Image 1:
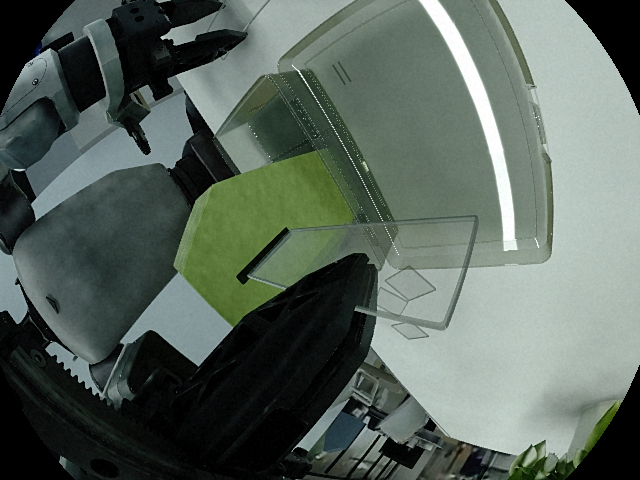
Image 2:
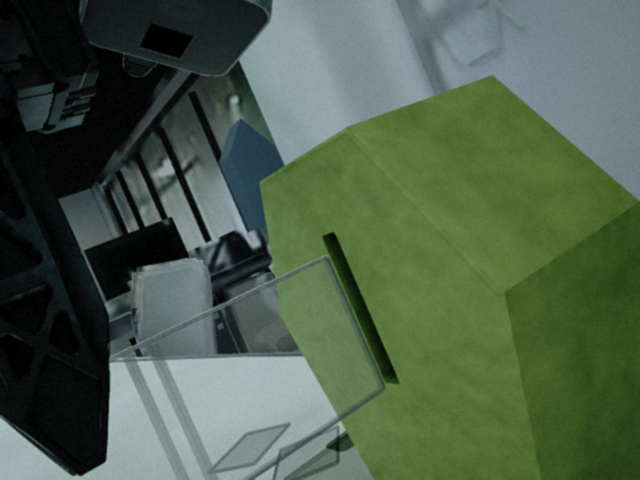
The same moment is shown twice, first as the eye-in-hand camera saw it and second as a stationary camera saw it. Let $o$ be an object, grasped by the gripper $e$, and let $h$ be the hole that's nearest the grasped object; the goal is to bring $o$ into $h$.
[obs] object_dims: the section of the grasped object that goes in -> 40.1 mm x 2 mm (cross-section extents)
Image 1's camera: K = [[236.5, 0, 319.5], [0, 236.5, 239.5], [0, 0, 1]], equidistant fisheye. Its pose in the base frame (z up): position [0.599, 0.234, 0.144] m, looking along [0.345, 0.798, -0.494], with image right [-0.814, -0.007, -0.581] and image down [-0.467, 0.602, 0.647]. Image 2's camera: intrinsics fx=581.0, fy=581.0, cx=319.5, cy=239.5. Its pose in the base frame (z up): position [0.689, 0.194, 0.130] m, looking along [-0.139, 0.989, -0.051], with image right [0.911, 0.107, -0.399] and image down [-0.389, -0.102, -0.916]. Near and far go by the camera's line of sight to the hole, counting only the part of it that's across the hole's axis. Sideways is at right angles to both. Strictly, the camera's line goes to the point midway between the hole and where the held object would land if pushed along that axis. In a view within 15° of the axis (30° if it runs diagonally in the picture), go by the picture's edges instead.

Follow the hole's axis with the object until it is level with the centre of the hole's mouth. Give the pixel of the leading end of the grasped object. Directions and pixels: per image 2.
(363, 317)
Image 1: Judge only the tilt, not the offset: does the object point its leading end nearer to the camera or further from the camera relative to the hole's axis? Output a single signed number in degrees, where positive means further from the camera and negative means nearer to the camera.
1
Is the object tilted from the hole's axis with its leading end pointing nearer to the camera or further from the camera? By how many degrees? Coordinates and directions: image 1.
1° further
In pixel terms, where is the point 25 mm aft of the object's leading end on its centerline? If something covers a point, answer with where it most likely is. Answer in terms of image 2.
(281, 364)
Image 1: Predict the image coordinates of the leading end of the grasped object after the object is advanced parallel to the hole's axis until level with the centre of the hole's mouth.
(268, 252)
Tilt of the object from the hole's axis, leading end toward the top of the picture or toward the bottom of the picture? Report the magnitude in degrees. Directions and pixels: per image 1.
0°
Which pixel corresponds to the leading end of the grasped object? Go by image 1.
(270, 252)
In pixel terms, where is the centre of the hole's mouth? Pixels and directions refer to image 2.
(360, 309)
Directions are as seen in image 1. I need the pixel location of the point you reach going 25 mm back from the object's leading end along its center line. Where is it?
(292, 253)
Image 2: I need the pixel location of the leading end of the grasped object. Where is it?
(355, 322)
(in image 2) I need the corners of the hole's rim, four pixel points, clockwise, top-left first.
(321, 236), (334, 231), (400, 384), (385, 382)
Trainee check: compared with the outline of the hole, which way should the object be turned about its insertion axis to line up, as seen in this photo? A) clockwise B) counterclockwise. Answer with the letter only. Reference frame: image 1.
A
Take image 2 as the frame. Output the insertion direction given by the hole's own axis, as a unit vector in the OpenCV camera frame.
[0.78, -0.37, 0.51]
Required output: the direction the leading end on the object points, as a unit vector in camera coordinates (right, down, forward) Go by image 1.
[-0.63, 0.01, 0.78]
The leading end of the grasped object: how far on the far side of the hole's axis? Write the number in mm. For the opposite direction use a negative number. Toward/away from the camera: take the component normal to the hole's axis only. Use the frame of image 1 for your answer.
1.8
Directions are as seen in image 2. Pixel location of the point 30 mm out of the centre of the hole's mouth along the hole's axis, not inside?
(270, 361)
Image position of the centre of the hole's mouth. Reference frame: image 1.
(265, 254)
